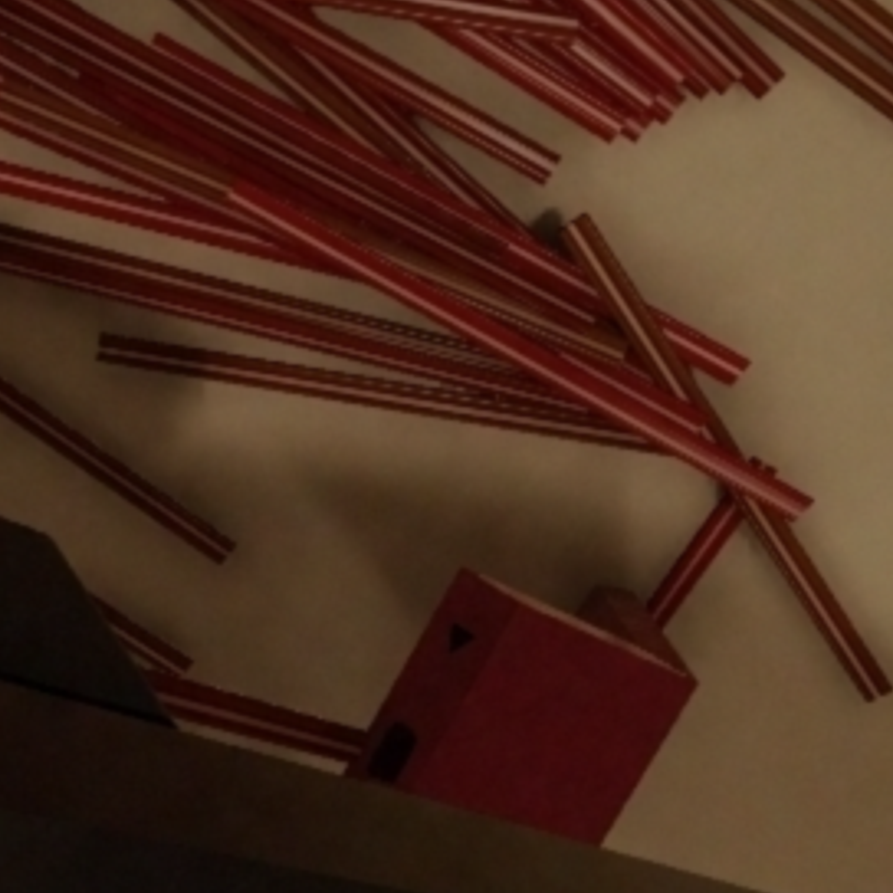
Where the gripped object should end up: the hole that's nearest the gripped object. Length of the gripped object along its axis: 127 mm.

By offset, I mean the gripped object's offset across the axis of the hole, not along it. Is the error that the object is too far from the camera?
Yes
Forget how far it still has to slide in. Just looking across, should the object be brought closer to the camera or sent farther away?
closer
